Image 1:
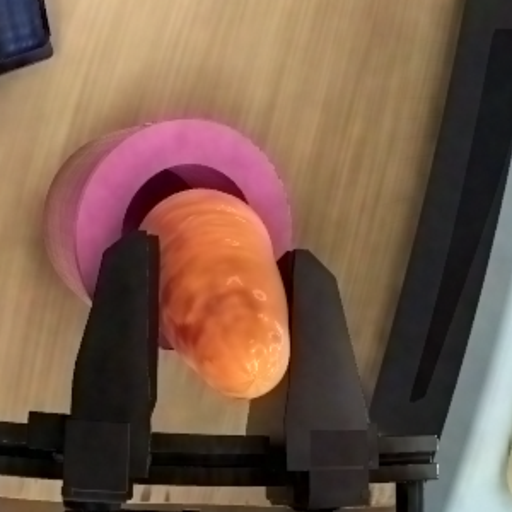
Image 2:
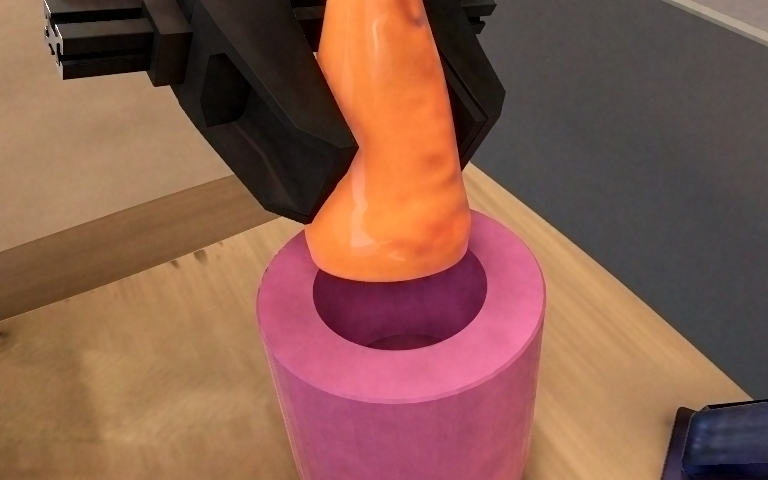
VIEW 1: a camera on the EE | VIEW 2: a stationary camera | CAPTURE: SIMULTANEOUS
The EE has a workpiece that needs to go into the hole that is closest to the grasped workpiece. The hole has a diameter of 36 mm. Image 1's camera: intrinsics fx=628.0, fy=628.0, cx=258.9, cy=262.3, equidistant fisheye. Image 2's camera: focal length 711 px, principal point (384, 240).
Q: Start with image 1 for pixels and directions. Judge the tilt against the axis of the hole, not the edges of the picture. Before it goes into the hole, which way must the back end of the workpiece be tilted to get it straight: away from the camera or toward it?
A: The back end must be tilted 9° away from the camera.
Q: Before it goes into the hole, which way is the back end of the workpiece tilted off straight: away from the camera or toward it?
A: The back end is tilted 9° toward the camera.
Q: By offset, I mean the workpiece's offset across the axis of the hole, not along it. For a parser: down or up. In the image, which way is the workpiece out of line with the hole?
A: down
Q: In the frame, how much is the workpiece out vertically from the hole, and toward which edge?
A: 3.0 mm, toward the bottom edge
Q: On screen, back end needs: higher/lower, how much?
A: Higher, 17°
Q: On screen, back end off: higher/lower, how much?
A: Lower, 17°
